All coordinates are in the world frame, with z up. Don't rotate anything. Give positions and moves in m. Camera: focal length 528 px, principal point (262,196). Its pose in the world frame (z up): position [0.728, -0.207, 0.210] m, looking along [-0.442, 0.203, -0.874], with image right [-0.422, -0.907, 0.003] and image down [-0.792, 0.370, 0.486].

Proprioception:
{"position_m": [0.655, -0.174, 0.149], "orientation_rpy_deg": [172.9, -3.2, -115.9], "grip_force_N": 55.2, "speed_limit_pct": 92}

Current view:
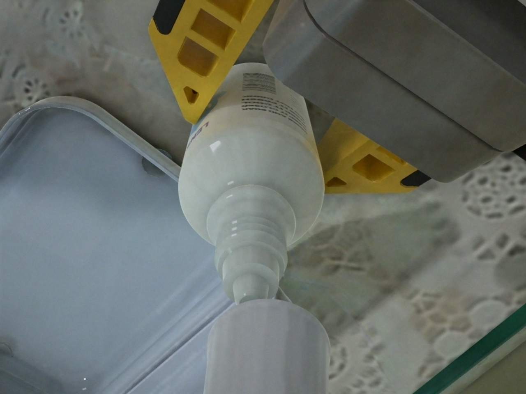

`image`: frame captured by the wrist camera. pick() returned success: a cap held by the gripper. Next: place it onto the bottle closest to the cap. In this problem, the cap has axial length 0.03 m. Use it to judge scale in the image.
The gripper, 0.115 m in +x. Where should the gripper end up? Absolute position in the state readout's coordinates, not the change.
[0.770, -0.174, 0.149]
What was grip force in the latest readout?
55.2 N
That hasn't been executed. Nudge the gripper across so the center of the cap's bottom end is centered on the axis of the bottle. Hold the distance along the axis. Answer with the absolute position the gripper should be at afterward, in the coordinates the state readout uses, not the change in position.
[0.658, -0.171, 0.149]
